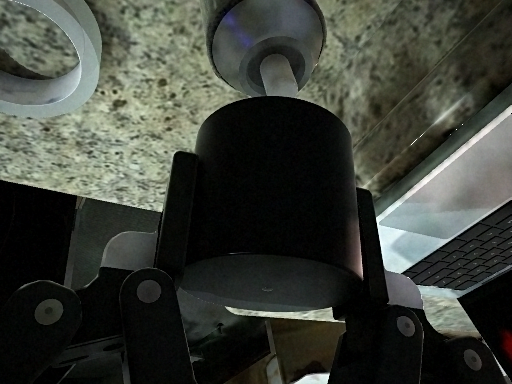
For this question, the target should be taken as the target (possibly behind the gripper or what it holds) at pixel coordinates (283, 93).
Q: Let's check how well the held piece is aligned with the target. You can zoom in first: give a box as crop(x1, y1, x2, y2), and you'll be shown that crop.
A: crop(160, 60, 380, 280)
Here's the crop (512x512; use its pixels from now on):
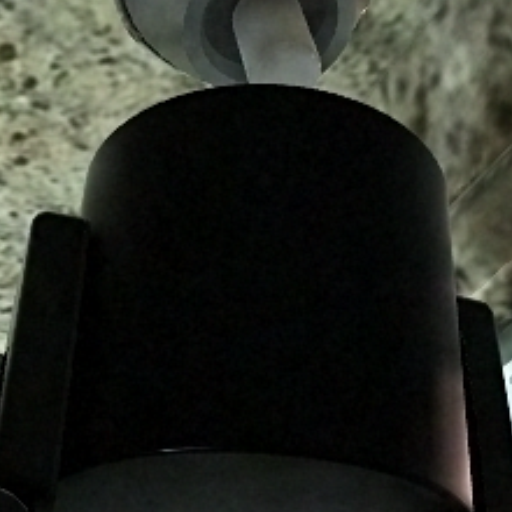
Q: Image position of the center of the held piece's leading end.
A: (264, 210)
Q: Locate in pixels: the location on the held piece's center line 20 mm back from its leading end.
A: (258, 332)
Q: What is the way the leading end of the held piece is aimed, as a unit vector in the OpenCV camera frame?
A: [0.06, -0.86, 0.51]
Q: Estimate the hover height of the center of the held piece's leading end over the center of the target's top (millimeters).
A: 27.0
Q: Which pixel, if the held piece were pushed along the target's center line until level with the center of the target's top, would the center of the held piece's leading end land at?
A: (232, 92)
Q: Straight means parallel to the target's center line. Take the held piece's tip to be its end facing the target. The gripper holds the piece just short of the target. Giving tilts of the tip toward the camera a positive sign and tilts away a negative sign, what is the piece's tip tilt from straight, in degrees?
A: +4°
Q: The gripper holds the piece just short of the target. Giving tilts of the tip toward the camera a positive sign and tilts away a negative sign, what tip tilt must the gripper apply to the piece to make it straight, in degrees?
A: -4°
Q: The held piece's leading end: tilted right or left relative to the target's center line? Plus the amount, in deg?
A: 14° right
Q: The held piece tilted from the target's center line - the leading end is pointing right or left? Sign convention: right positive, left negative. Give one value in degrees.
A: 14
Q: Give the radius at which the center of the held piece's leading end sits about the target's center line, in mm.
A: 9.0
